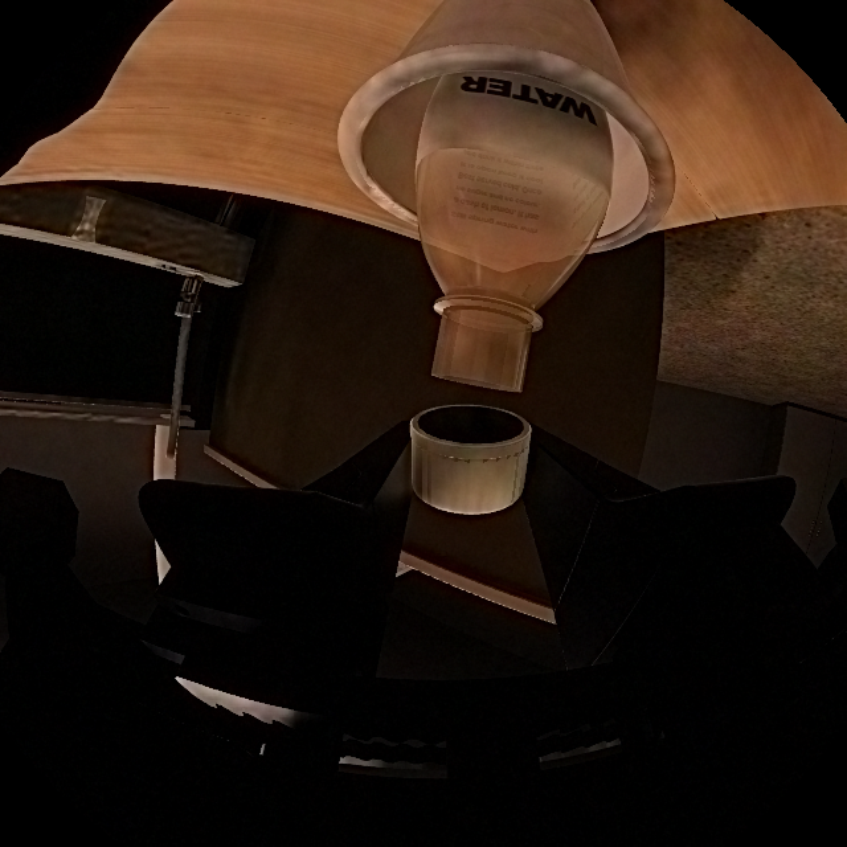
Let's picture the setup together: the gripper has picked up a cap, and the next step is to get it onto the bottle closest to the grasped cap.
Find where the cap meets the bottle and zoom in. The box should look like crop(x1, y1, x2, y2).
crop(380, 330, 550, 500)
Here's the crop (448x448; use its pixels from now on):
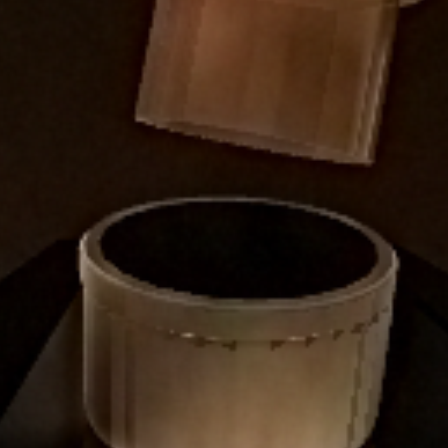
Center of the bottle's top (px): (253,141)
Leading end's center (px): (239,243)
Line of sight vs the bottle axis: 86°
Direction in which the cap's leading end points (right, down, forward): [0.00, -0.94, -0.35]
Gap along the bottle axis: 10.4 mm
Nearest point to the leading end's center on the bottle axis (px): (234,241)
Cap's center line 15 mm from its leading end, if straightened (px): (210,385)
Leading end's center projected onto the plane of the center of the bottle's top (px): (258,142)
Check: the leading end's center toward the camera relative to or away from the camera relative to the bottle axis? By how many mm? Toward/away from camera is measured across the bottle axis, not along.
Unclear from this view: somewhere between 9.0 mm toward and 13.0 mm away. A closer look or another angle would help.
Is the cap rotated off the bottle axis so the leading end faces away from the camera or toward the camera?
Toward
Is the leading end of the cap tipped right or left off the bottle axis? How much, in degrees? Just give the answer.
Left, 8°
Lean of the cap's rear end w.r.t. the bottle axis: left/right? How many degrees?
Right, 8°
